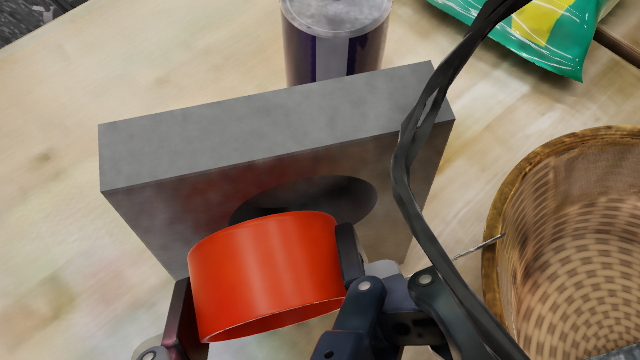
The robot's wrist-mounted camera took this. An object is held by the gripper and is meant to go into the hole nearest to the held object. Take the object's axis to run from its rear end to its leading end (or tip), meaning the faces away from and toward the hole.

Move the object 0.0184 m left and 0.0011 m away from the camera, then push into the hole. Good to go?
Not yet. That move goes the wrong way. Tilt the object's rear end 3° left and 9° toward the camera, pivoting on its leading end. Move the object 0.0184 m right and 0.0011 m away from the camera. Then push it straight in.
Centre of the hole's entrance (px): x=304, y=214
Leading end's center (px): x=262, y=237
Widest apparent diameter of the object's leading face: 150 px
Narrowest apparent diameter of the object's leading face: 38 px
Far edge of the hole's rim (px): x=307, y=242
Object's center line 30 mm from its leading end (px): x=280, y=311
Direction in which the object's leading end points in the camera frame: [-0.27, -0.91, 0.32]
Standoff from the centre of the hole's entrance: 0.0060 m
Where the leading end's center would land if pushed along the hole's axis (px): x=259, y=223
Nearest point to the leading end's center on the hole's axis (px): x=307, y=228
